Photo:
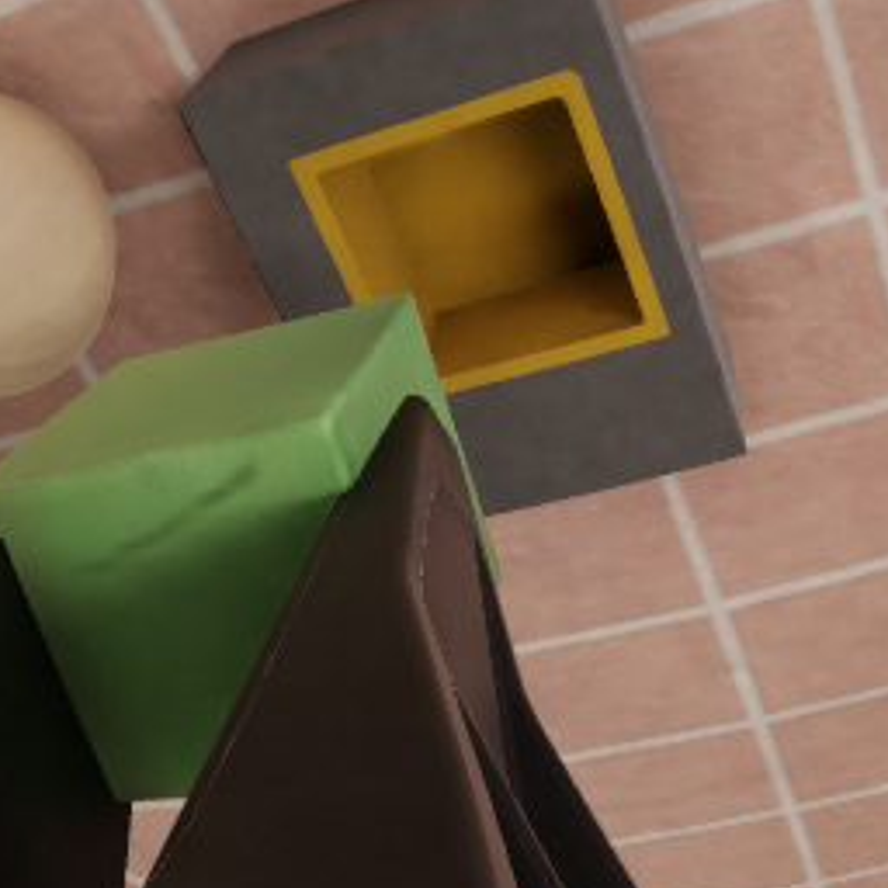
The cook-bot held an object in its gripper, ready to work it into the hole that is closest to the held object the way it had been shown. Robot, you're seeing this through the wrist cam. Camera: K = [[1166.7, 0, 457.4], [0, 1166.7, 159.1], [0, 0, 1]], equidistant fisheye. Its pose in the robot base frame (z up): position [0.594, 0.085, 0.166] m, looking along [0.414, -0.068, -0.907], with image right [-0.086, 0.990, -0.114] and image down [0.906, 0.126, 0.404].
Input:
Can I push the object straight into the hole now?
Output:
Not yet. Tilt the object's back end 3° to the right and 12° away from the viewer, pivoting on its leading end. Turn it 3° anticlockwise, as seen from its back end. Shift the object 1.3 cm to the right and 0.8 cm toward the viewer. Then push it straight in.
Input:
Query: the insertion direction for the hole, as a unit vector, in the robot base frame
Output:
[0.00, 0.00, -1.00]
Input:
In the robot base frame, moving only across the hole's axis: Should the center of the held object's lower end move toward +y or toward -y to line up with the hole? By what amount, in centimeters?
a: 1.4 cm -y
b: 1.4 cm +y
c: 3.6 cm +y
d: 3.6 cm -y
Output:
b
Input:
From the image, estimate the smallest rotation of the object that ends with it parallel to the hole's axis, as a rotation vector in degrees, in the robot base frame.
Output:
[-1, 12, 0]
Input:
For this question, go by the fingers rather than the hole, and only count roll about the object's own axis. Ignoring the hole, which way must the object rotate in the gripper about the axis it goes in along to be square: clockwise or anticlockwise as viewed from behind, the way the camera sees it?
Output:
clockwise
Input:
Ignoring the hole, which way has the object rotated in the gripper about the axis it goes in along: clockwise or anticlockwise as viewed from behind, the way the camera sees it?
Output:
anticlockwise
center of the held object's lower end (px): [310, 472]
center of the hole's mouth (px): [483, 250]
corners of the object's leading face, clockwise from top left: [118, 359], [411, 289], [505, 578], [225, 624]
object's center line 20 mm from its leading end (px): [260, 566]
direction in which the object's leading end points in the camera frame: [0.12, -0.20, 0.97]
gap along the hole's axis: 4.3 cm
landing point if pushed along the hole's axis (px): [378, 276]
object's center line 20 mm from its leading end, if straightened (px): [265, 602]
